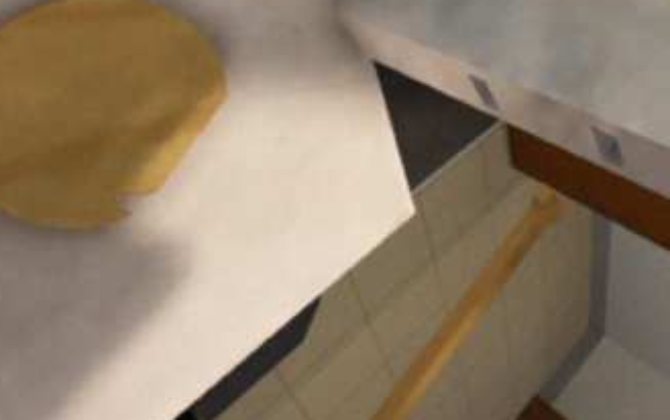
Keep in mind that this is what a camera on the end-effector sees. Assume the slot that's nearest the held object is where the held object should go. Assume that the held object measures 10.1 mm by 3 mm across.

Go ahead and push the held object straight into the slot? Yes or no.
No. Tilt the held object's tail end 4° towards the camera, pivoting on its leading end. Shift the held object 3.2 mm right. Then guide it straight in.
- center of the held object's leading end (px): (555, 196)
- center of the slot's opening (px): (608, 148)
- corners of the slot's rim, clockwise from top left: (590, 126), (615, 136), (625, 169), (602, 159)
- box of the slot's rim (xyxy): [590, 126, 625, 169]
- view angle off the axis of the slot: 68°

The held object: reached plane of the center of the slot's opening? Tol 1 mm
no
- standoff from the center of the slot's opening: 15.4 mm
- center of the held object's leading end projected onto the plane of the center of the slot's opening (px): (596, 138)
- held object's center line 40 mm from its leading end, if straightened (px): (431, 371)
